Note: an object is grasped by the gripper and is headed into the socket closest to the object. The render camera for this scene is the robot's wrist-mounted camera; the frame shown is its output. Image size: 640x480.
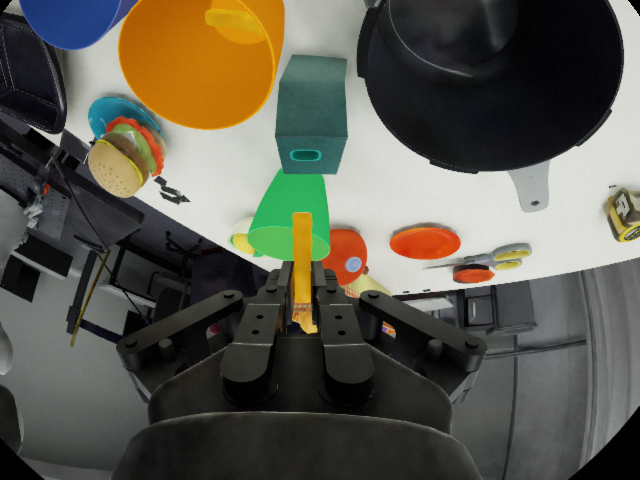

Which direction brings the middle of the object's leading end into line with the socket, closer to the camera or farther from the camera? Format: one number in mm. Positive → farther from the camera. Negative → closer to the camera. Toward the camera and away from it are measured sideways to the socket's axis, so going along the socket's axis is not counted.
-4
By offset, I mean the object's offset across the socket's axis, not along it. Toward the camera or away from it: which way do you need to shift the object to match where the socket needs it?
Toward
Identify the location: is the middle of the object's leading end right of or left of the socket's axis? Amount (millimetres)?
2 mm left
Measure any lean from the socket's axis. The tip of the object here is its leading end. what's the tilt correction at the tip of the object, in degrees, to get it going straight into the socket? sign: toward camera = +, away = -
-19°
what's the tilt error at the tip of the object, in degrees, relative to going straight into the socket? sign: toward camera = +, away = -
+19°
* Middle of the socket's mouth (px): x=305, y=155
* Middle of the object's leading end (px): x=302, y=212
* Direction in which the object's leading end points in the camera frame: [0.01, -0.98, -0.20]
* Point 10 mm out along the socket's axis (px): x=305, y=170
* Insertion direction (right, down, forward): [0.00, -0.99, 0.12]
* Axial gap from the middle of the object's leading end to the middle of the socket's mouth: 34 mm
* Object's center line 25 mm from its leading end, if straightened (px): x=301, y=255
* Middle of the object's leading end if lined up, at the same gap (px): x=305, y=211
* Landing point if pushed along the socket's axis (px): x=302, y=158
